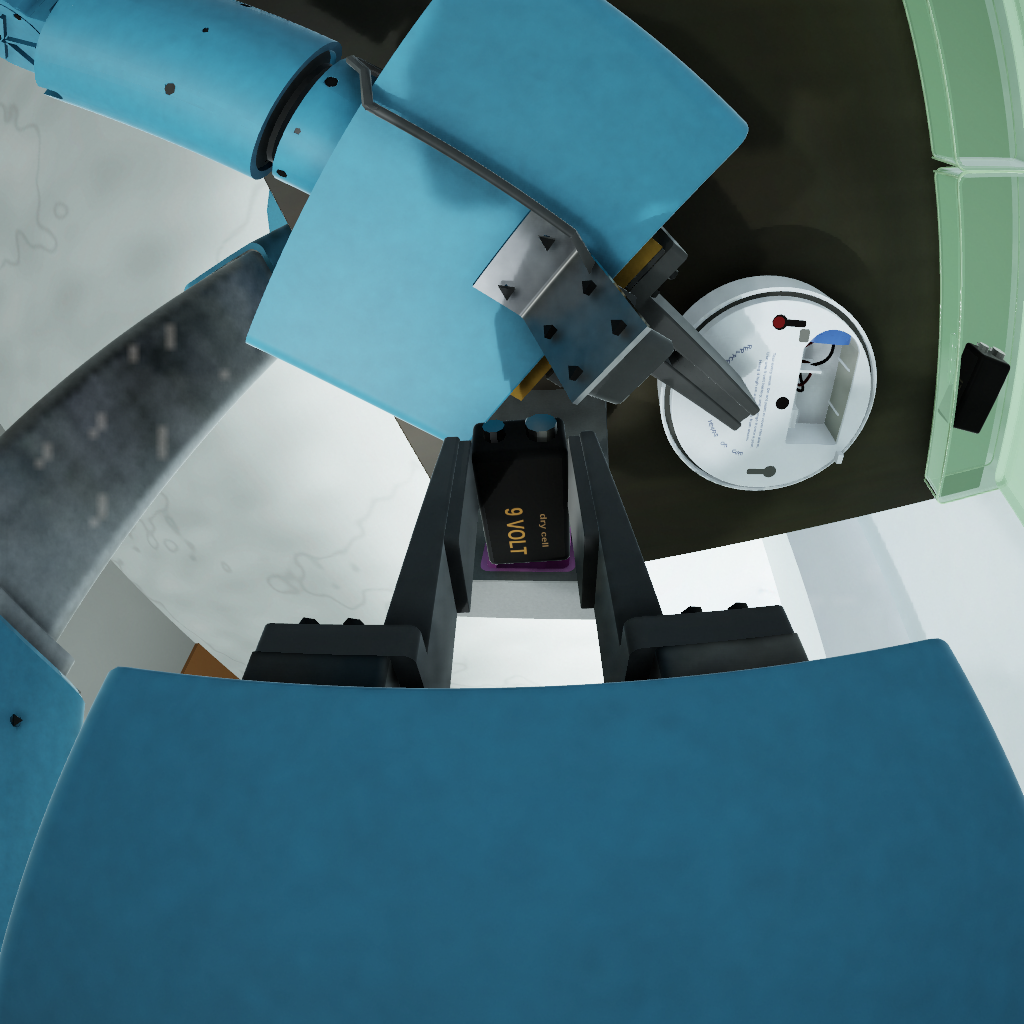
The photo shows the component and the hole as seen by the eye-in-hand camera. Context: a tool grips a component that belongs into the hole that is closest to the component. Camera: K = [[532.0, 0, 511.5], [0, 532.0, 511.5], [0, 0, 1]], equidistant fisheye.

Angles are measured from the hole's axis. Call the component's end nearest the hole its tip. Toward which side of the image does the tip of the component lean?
Left
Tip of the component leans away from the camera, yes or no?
Yes
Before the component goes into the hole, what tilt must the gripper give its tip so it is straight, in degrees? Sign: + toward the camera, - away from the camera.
+4°
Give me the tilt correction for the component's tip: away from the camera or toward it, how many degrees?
Toward the camera, 4°
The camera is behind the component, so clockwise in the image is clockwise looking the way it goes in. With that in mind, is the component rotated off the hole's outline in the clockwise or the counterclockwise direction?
It's rotated off in the counterclockwise direction.
